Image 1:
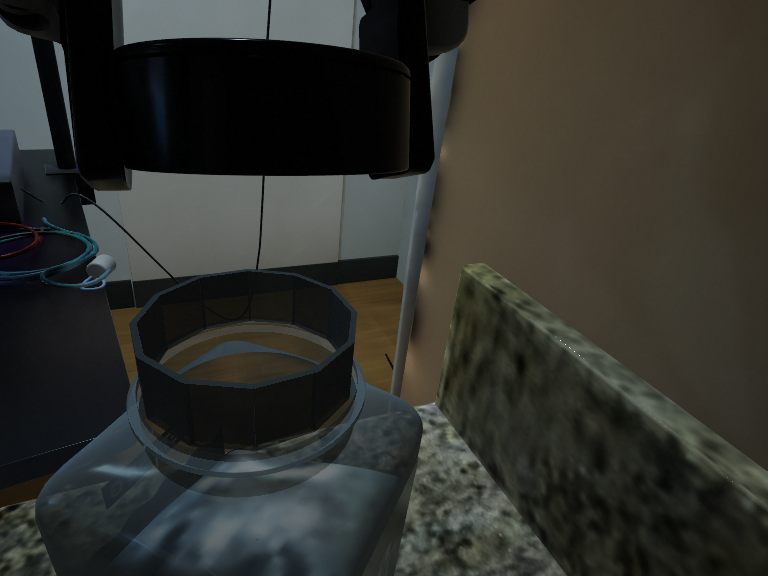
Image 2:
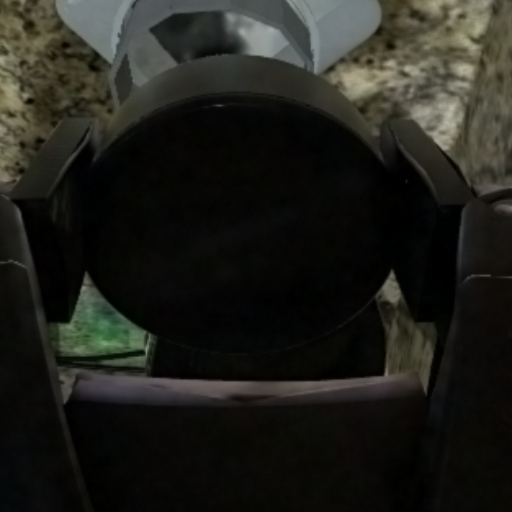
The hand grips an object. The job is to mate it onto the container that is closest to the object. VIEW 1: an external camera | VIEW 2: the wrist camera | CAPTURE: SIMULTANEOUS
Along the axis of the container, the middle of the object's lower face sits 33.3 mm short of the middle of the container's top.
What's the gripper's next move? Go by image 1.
Swing the object's rear end 2 degrees to the right and 12 degrees toward the viewer, pivoting on its leading end. Move the object 5.6 mm to the left and 4.8 mm toward the viewer. Then guide it straight on.
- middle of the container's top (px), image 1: (250, 317)
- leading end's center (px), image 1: (274, 167)
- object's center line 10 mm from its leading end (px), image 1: (272, 115)
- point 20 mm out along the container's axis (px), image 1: (248, 235)
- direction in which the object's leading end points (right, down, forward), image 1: [-0.02, 0.96, 0.29]
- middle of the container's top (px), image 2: (212, 95)
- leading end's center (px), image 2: (239, 187)
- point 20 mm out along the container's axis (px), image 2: (208, 153)
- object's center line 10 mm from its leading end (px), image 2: (239, 218)
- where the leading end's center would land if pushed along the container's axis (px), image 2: (240, 83)
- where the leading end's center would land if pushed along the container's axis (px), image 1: (275, 306)
